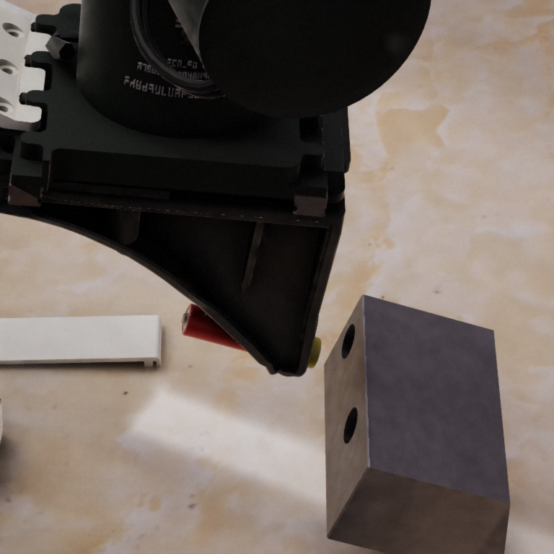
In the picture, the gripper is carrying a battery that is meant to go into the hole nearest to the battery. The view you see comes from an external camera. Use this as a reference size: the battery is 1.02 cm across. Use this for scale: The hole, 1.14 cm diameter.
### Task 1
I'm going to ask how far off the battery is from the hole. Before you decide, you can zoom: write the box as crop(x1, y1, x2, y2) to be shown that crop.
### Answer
crop(290, 290, 410, 410)
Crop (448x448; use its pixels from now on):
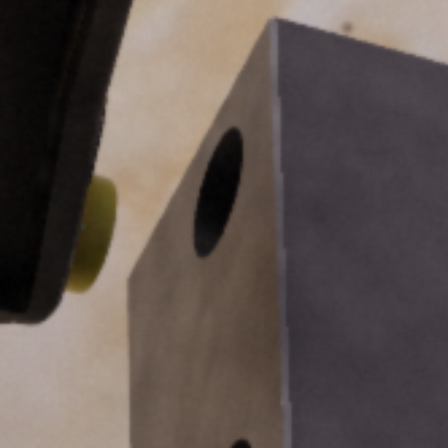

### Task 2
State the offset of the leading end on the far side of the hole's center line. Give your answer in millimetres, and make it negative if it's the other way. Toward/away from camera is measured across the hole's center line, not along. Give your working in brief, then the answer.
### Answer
Leading end at (101, 238), hole at (218, 192)
Gap along the axis ≈ 9.7 mm
Pushed straight in, it lands at (209, 267)
Its miss has a component of 10.7 px closer to the camera
Scale that way ≈ 3.22 px/mm
Offset = 10.7 / 3.22 = 3.3 mm
So: -3.3

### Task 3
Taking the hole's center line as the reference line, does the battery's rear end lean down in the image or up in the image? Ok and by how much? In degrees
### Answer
0°
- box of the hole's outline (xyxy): [193, 127, 243, 258]
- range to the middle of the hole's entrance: 70.9 cm
